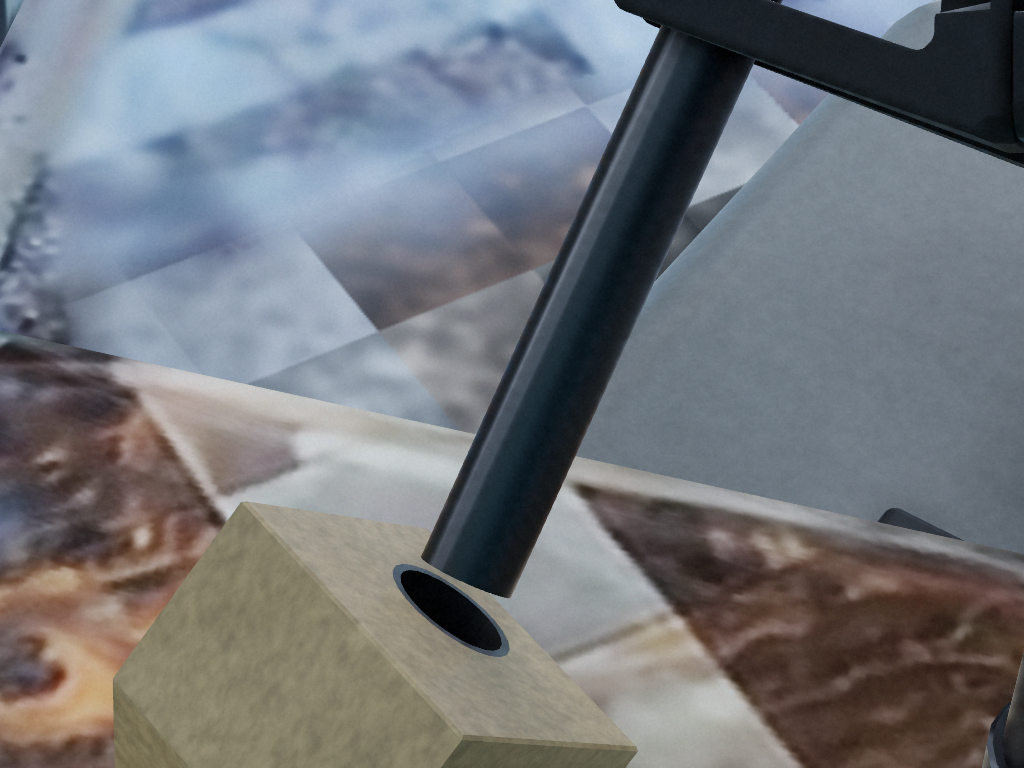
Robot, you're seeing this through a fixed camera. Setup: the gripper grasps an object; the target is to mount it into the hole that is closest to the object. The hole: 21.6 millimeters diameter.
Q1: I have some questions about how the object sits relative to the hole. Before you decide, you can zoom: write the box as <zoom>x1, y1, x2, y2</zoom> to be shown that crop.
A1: <zoom>420, 220, 860, 660</zoom>
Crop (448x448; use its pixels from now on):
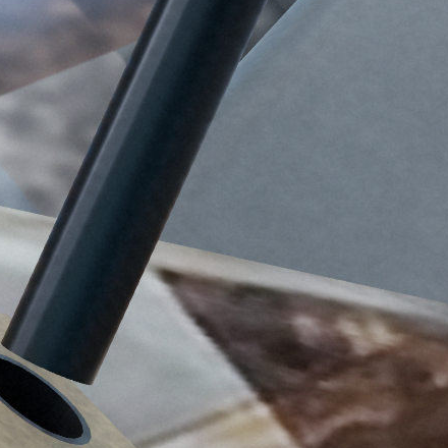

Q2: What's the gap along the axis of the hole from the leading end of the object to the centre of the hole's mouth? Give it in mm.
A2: 5 mm

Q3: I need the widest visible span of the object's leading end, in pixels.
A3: 101 px

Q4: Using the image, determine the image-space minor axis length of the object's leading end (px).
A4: 12 px

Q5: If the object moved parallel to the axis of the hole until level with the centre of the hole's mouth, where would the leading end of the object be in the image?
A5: (29, 386)

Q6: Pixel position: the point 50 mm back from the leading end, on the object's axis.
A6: (165, 101)

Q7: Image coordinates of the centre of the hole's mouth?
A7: (31, 397)

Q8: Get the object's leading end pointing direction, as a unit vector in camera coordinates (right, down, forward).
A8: [-0.41, 0.91, 0.07]

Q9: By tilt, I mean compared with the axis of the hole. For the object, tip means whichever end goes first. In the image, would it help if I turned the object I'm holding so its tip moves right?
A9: No

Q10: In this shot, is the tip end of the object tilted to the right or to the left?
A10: It's tilted to the right.

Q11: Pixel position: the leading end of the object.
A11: (46, 363)

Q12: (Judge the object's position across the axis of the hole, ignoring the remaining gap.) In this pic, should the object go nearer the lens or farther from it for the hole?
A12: Nearer

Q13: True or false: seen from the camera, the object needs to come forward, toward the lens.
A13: True

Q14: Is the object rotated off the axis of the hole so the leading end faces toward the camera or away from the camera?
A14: Toward

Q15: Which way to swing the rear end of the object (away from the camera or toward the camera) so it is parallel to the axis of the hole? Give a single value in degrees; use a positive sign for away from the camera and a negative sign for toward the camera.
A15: -11
